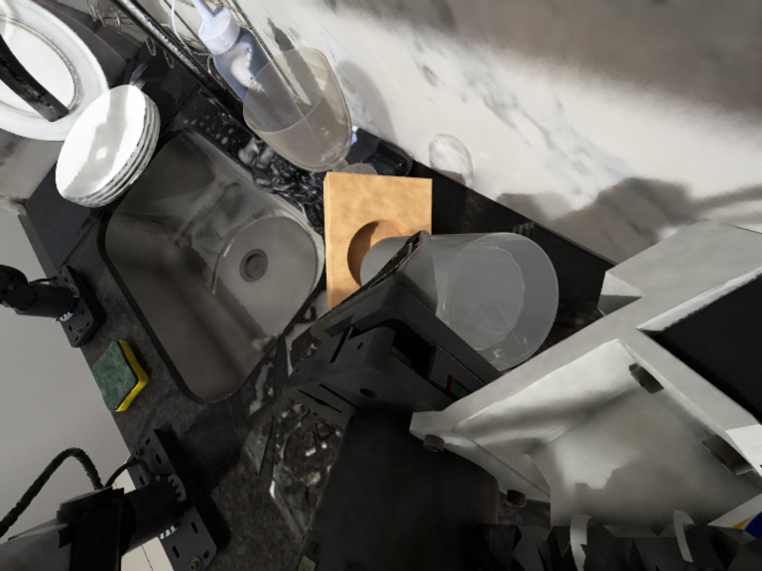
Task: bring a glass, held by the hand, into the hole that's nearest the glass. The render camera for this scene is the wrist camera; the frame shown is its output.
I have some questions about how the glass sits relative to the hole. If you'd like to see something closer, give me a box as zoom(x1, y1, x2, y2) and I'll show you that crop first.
zoom(280, 130, 540, 390)
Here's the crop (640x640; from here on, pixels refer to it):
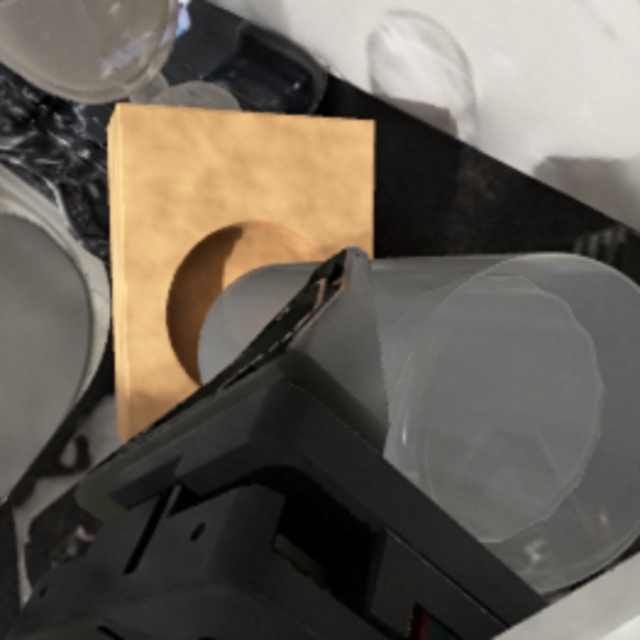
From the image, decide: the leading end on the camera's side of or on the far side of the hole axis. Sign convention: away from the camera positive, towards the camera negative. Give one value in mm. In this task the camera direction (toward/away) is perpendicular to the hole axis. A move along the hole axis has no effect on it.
+7.1
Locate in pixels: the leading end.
(284, 353)
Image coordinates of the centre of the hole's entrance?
(257, 315)
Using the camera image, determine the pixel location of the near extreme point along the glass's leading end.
(198, 340)
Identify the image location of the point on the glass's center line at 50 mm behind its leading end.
(339, 368)
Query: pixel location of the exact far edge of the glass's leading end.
(364, 364)
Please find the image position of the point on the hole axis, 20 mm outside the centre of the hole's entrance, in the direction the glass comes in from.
(273, 316)
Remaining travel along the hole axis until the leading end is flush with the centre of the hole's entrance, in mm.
Hard to tell at this size: roughly 0 to 24 mm. A closer look would help.
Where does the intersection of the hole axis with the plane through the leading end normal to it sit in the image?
(271, 316)
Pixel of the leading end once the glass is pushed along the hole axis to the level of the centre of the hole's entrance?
(269, 349)
